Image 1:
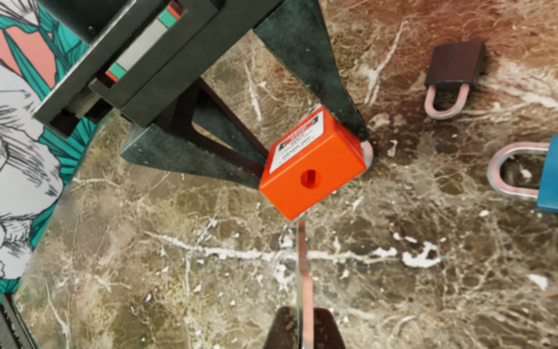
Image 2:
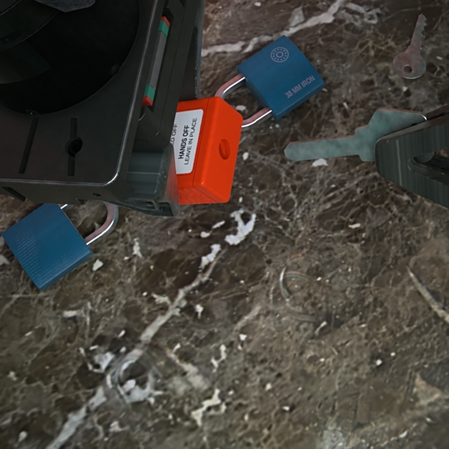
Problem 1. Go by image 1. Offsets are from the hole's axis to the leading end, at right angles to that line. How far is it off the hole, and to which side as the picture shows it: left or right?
2.8 mm to the left
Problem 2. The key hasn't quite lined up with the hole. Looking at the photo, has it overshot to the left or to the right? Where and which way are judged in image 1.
It has overshot to the left.
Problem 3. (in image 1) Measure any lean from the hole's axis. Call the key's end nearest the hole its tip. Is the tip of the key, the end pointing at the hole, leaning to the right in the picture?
No
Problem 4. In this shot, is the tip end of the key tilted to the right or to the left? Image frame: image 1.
It's tilted to the left.
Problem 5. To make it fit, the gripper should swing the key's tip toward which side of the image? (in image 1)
Right
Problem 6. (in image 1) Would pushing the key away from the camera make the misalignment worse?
Yes
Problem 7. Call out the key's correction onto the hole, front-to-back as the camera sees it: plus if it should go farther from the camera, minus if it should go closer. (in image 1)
-2.6 mm
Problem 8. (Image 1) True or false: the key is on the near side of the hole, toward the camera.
False
